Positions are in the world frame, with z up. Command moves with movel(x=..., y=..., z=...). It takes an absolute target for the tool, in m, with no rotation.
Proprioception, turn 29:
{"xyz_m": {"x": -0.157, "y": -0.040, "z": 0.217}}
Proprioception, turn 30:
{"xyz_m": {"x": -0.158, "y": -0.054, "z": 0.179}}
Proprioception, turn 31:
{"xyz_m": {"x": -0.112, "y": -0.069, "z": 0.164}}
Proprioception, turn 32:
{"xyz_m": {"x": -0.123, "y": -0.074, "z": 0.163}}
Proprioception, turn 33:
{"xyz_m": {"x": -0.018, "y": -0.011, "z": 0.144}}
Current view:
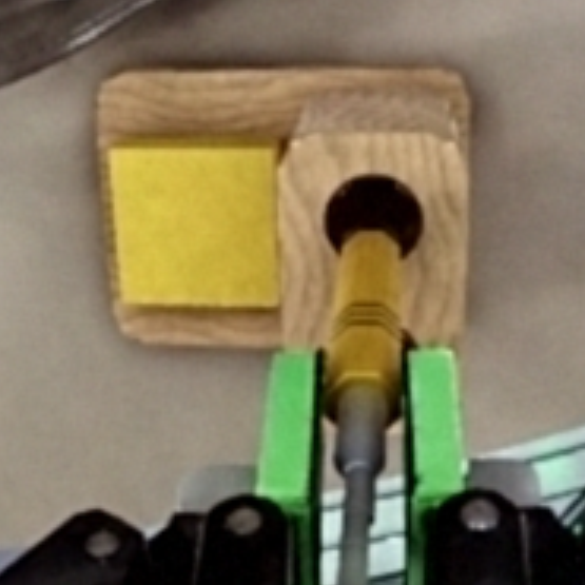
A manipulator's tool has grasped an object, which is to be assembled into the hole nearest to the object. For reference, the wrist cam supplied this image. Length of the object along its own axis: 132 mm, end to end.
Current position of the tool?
{"x": -0.018, "y": -0.011, "z": 0.144}
